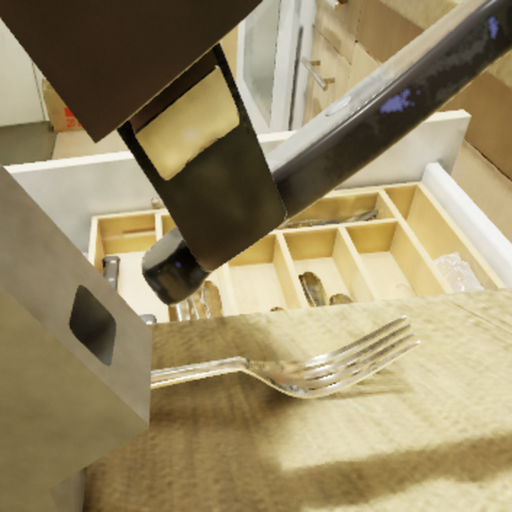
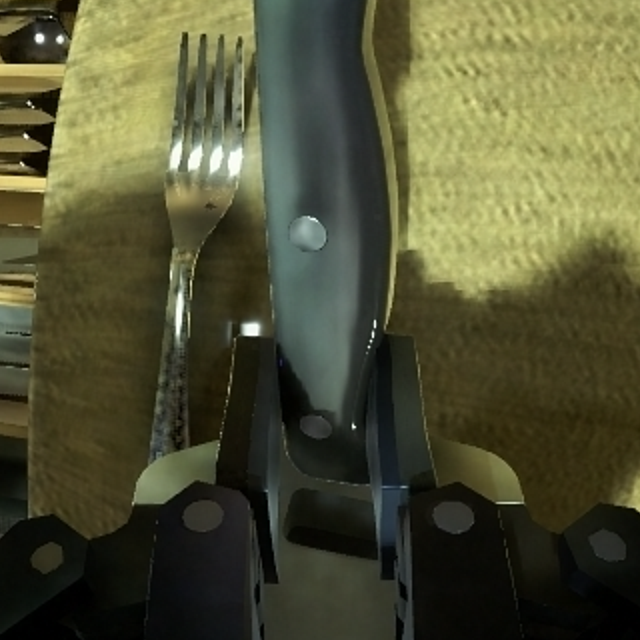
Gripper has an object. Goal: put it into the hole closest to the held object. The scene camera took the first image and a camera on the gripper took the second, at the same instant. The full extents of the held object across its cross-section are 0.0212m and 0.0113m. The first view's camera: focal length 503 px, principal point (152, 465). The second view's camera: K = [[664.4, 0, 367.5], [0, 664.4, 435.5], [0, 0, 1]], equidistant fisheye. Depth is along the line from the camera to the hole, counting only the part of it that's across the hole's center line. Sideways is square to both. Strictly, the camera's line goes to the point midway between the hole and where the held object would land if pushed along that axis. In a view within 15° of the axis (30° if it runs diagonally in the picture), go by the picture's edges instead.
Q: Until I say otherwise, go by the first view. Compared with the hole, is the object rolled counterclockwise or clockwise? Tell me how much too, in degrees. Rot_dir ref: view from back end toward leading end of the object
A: Clockwise, 2°
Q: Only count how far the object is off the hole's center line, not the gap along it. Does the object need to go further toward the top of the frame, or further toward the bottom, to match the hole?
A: Further toward the top
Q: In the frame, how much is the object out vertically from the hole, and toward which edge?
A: 1.1 mm, toward the bottom edge
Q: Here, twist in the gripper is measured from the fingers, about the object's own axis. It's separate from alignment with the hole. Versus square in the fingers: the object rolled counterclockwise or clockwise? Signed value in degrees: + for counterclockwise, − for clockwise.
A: -14
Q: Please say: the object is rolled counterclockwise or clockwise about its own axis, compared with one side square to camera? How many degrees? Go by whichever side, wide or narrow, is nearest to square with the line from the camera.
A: Counterclockwise, 18°
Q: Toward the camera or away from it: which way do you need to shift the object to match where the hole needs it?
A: Toward
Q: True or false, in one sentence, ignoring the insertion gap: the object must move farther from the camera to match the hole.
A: False, it must not move farther from the camera.
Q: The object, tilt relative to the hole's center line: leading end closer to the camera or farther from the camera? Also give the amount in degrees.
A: Closer, 9°
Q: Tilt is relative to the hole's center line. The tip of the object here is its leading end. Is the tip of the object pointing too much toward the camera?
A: Yes
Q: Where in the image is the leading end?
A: (150, 285)
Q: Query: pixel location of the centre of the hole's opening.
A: (94, 324)
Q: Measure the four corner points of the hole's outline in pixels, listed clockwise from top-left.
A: (79, 280), (117, 320), (110, 371), (66, 328)
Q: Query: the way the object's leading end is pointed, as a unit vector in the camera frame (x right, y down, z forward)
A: [-0.81, 0.50, 0.32]
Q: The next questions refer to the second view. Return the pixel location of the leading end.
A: (342, 468)
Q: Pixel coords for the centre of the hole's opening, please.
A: (342, 524)
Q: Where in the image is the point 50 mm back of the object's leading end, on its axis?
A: (337, 250)
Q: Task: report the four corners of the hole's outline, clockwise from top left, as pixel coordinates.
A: (294, 485), (401, 507), (393, 564), (278, 540)
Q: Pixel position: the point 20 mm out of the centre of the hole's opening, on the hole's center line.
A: (353, 470)
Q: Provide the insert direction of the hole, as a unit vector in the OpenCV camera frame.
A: [-0.14, 0.64, 0.75]
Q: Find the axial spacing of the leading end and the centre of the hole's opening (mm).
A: 17.6 mm
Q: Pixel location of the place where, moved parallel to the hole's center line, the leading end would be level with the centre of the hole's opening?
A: (333, 515)
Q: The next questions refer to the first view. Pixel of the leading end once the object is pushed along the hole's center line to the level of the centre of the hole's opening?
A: (100, 324)
